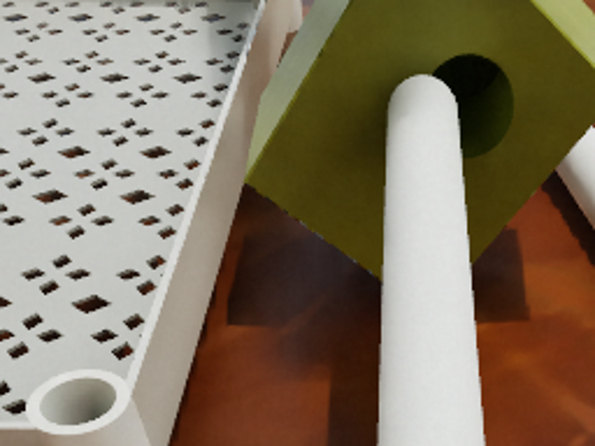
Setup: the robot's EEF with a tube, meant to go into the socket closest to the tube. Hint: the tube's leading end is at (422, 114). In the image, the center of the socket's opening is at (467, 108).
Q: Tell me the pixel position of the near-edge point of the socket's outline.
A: (464, 54)
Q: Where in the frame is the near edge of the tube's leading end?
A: (418, 74)
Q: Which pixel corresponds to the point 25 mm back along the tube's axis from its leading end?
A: (424, 167)
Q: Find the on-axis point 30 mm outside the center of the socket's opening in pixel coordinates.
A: (474, 173)
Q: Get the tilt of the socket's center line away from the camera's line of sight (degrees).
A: 22
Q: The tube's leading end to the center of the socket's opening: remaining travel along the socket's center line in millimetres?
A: 2.2 mm
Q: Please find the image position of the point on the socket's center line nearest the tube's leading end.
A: (467, 113)
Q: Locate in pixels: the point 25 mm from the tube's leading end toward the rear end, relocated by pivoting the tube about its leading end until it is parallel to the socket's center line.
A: (424, 169)
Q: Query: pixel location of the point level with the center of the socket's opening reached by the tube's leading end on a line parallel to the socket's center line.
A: (422, 110)
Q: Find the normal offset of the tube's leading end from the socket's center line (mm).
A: 10.1
